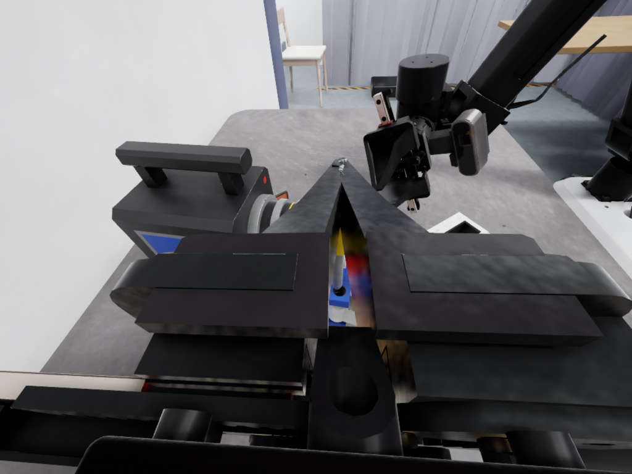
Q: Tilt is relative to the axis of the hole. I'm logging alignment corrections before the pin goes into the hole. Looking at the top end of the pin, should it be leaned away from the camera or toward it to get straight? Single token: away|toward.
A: away
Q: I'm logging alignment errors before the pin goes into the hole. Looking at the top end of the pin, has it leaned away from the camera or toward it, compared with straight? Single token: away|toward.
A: toward
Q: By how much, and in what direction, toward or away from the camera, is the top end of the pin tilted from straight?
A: 3° toward the camera
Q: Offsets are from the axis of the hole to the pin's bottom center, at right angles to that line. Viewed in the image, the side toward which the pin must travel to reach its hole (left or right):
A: Right
